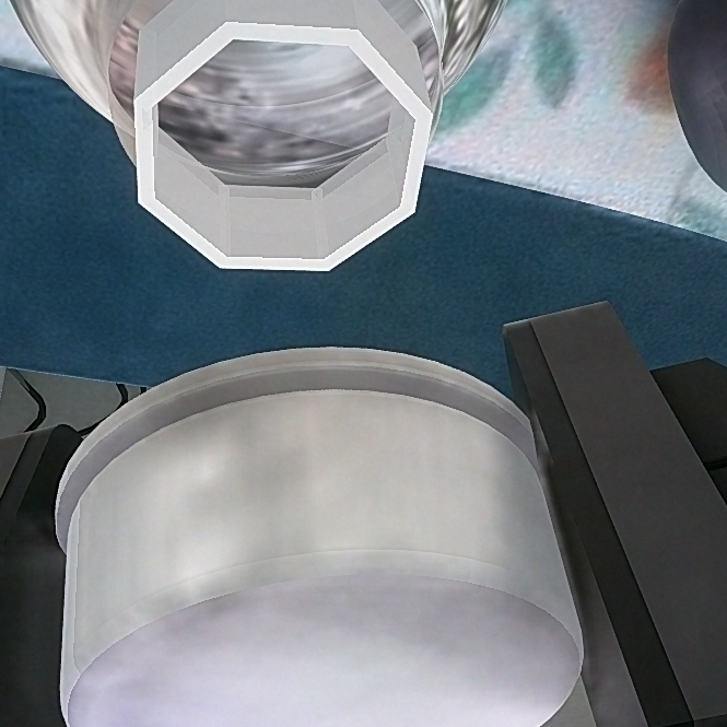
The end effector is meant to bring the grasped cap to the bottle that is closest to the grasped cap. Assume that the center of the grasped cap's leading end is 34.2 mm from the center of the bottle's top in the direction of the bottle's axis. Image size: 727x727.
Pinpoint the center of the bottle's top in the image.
x=282, y=159

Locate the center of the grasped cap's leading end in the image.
x=307, y=510

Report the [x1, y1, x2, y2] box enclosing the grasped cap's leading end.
[57, 343, 547, 628]

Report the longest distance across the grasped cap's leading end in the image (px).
493 px

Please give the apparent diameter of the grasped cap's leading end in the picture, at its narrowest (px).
280 px

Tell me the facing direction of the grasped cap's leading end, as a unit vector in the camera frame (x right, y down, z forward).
[-0.11, -0.77, 0.62]

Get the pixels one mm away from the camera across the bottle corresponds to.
10.1

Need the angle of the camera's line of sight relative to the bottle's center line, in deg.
35 degrees

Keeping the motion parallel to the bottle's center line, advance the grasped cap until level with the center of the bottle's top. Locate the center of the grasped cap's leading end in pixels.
x=280, y=189

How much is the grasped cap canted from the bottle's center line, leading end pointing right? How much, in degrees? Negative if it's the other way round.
-1

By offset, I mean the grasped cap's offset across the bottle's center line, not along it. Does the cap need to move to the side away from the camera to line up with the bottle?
No

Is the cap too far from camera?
Yes

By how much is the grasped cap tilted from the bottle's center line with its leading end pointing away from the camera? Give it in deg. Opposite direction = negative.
-3

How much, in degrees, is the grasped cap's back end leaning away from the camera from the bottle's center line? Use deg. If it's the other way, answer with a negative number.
3
